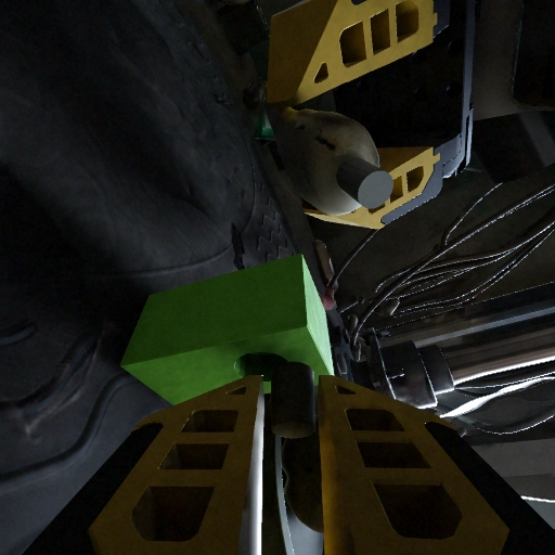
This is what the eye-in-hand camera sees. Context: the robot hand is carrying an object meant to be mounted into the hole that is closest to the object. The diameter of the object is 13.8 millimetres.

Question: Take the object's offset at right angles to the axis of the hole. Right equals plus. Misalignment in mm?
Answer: 9.9 mm

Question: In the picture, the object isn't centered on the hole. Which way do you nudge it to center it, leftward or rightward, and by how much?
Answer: Leftward, 9.9 mm

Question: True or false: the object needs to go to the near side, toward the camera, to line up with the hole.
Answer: False

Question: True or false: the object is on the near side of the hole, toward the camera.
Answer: True

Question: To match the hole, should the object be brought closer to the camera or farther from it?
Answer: Farther
